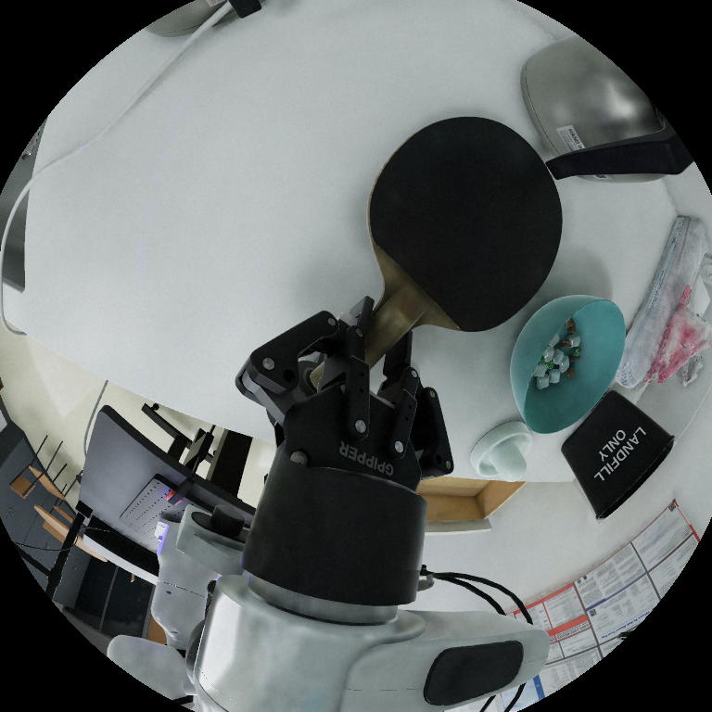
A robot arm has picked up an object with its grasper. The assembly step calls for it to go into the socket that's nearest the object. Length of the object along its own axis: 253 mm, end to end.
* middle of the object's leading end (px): (326, 388)
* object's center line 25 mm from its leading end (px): (347, 366)
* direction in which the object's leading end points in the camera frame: [-0.66, 0.71, 0.26]
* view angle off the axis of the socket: 62°
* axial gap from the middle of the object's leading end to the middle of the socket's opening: 3.6 mm
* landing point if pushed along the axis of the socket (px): (323, 391)
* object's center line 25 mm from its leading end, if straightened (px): (347, 366)

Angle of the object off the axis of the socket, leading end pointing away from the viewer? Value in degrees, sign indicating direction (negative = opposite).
-3

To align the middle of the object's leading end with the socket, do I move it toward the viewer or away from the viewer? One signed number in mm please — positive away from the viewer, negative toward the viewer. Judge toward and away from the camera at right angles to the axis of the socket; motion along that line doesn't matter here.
7.6

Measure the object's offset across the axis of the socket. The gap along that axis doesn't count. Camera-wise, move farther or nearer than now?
Farther
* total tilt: 3°
